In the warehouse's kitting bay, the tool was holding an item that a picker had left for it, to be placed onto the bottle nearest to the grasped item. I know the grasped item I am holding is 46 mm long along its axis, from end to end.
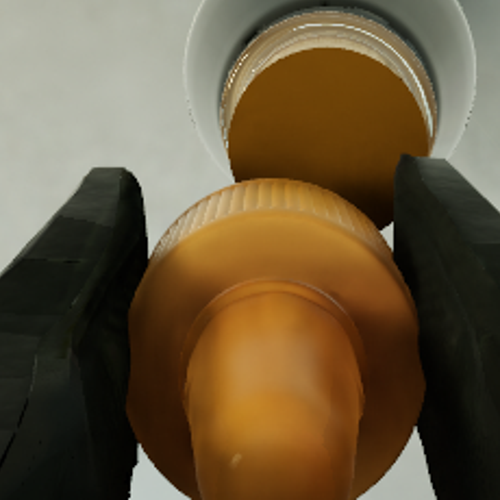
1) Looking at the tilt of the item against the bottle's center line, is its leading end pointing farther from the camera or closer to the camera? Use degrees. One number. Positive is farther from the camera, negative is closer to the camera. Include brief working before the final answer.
Leading end at (272, 313)
30 mm back along its center line: (274, 410)
If it were straight, that would be at (252, 444)
The difference has a component of 35.5 px closer to the camera
At about 11.47 px/mm, that's 35.5 / 11.47 = 3.1 mm
Its rear end leans asin(3.1 / 30) = 6° that way, so its leading end points farther from the camera
Answer: +6

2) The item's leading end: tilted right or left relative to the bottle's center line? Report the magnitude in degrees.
3° left

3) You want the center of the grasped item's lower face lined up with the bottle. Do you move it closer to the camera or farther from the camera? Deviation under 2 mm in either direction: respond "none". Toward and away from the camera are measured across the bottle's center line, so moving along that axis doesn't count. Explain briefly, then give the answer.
Leading end at (272, 313), bottle at (327, 146)
Gap along the axis ≈ 13.3 mm
Pushed straight on, it lands at (278, 275)
Its miss has a component of 133.3 px farther from the camera
Scale that way ≈ 7.8 px/mm
Offset = 133.3 / 7.8 = 17.1 mm
Answer: Closer
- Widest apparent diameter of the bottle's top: 203 px
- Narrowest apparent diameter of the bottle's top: 196 px
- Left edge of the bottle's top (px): (227, 135)
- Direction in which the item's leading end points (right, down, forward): [0.00, 0.05, 1.00]
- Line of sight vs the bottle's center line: 12°
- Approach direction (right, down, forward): [0.06, -0.05, 1.00]
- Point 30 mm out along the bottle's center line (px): (326, 211)
